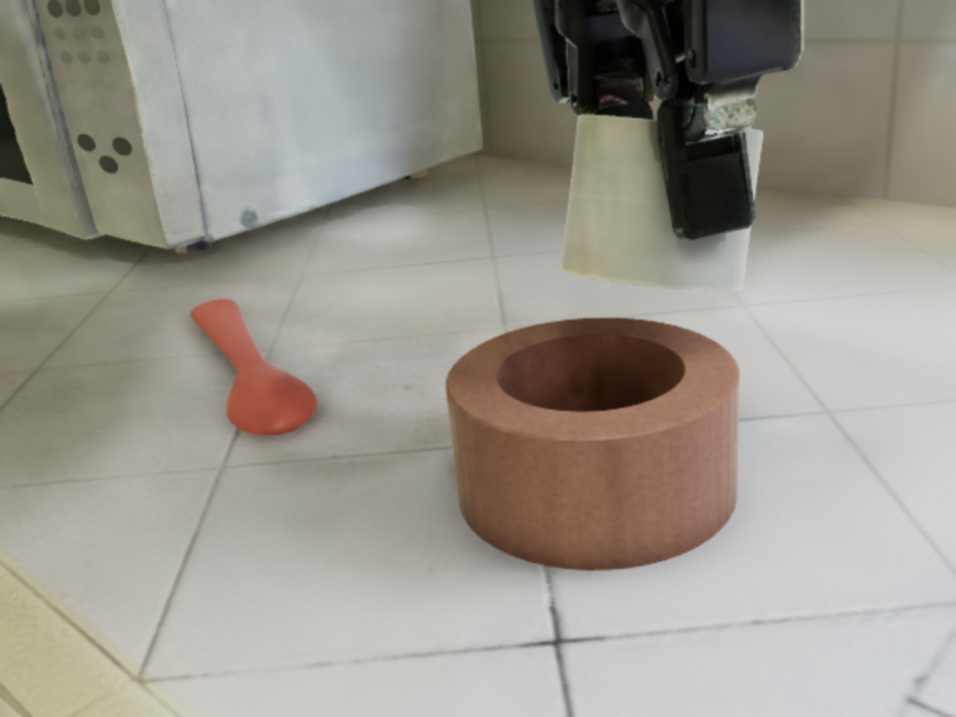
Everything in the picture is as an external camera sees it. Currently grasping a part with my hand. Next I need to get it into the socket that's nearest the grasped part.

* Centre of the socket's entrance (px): (589, 369)
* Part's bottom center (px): (649, 279)
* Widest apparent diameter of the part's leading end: 183 px
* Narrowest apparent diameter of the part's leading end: 14 px
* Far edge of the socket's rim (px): (590, 334)
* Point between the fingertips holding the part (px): (672, 239)
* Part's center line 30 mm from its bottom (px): (661, 183)
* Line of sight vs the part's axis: 86°
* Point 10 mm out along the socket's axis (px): (588, 339)
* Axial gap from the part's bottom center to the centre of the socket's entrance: 21.3 mm
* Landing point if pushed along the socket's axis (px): (651, 341)
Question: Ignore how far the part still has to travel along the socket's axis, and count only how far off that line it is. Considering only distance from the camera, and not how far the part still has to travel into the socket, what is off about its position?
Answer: It is too far from the camera
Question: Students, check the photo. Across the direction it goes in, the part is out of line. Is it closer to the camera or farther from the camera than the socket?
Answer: Farther
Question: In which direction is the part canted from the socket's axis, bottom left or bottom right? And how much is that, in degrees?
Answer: Left, 9°
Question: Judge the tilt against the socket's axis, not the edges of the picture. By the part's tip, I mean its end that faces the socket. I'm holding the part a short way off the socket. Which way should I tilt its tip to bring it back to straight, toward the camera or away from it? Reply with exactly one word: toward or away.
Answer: away
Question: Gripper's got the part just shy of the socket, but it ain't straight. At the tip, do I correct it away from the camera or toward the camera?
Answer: Away
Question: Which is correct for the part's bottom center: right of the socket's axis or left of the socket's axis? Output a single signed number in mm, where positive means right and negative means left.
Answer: 19.6
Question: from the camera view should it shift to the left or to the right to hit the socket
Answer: to the left
